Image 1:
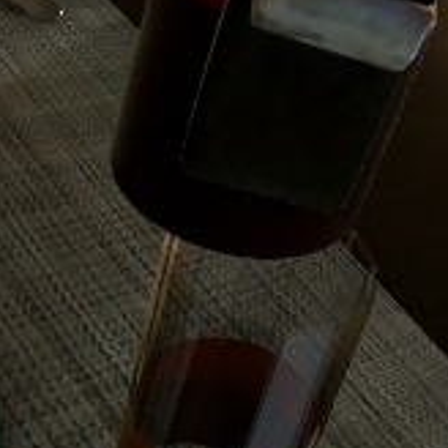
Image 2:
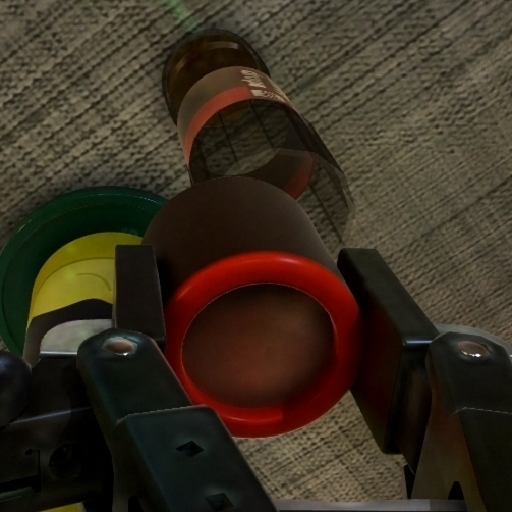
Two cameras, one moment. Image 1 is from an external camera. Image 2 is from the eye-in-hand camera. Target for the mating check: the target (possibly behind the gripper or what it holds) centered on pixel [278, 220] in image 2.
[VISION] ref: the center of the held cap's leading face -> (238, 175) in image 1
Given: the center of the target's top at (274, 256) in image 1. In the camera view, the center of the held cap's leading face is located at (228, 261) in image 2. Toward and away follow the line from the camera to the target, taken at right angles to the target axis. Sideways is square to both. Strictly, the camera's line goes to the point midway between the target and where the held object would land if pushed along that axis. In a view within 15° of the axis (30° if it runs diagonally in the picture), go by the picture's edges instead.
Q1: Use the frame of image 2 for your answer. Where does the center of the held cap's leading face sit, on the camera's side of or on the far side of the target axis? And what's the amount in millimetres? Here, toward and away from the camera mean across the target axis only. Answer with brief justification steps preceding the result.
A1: Image 2: leading end at (228, 261), target at (278, 220)
Image 1: leading end at (238, 175), target at (274, 256)
Let g be the gap along the axis, d the offset away from image 2's camera, and s the offset to the right in image 2
s ≈ -12.9 mm
In image 2 it looks 4.0 mm out along the axis: 0.46 g + 0.89 d + 0.06 s = 4.0
In image 1 it looks 10.3 mm out along the axis: 0.76 g - 0.33 d - 0.56 s = 10.3
Solving: g = 5.2 mm, d = 2.7 mm
=> 2.7 mm to the far side
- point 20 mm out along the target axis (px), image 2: (296, 263)
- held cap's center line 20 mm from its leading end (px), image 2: (241, 308)
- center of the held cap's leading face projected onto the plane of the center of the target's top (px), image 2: (225, 250)
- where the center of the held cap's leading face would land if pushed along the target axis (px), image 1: (232, 201)
